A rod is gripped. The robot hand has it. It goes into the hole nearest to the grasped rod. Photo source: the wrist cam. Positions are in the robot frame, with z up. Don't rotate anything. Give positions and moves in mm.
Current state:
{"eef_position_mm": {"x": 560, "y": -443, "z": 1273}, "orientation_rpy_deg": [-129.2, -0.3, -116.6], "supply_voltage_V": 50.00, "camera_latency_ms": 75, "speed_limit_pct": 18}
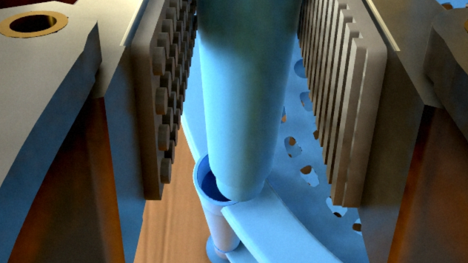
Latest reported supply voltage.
50.00 V
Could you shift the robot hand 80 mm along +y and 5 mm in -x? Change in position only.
{"x": -5, "y": 80, "z": 0}
